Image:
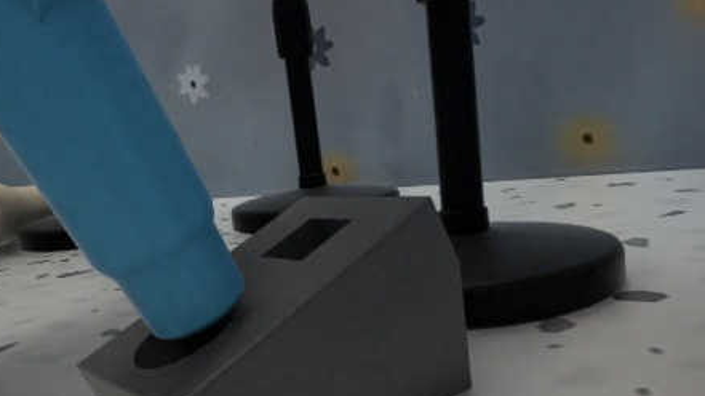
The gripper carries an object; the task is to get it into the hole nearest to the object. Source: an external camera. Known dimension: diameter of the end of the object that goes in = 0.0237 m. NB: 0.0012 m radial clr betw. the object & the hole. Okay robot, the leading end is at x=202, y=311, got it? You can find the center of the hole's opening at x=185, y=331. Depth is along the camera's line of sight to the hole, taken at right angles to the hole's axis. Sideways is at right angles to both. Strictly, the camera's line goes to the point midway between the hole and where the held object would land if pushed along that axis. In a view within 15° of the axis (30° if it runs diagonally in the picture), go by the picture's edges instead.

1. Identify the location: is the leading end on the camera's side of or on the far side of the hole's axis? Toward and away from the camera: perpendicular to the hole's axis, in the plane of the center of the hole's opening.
Camera's side
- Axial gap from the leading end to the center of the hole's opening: 3.6 mm
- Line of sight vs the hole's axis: 69°
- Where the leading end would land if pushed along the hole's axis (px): x=210, y=324
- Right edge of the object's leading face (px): x=245, y=284

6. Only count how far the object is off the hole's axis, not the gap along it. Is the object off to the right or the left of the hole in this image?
The right

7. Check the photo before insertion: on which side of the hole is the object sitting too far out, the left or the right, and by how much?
The right, 5.5 mm
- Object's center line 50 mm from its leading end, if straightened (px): x=84, y=110
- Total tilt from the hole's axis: 1°
